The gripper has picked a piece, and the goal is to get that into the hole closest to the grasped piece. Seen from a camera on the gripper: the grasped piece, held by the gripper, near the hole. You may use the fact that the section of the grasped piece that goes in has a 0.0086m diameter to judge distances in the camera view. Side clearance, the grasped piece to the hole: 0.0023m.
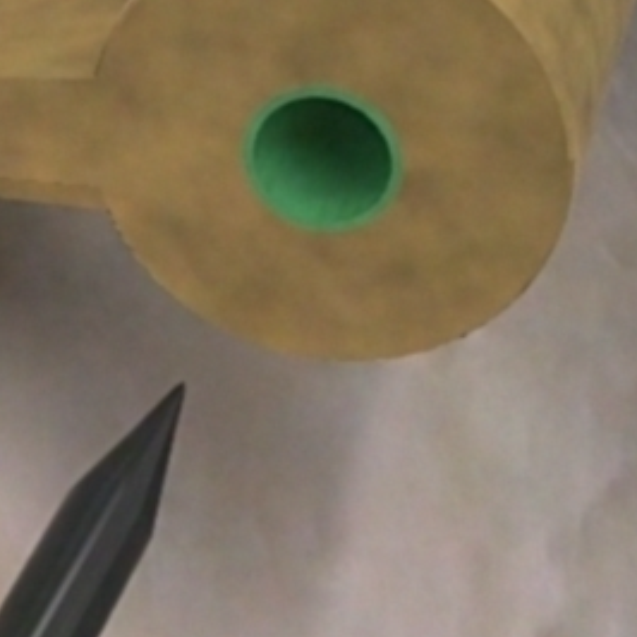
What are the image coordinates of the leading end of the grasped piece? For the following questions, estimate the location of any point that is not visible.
(184, 381)
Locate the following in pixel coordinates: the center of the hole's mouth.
(321, 160)
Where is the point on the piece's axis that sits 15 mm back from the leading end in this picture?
(112, 508)
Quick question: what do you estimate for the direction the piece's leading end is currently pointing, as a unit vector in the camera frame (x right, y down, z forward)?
[0.45, -0.79, 0.42]
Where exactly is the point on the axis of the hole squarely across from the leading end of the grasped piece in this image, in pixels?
(243, 331)
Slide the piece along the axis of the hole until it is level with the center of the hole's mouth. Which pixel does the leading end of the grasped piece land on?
(264, 211)
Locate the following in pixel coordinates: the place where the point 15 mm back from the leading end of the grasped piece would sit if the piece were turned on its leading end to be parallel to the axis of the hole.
(135, 485)
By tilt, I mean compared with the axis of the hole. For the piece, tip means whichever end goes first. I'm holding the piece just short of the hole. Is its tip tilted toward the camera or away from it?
Toward the camera.
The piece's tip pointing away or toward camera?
toward
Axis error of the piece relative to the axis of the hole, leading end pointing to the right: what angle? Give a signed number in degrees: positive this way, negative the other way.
3.5
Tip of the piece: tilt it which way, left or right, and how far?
3.5° to the left
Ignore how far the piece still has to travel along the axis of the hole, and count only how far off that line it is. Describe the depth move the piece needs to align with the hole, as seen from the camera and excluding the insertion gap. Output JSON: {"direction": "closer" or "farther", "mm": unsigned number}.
{"direction": "closer", "mm": 7.7}
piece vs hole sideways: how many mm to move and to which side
2.9 mm, right
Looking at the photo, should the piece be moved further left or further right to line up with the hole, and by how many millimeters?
Further right, 2.9 mm
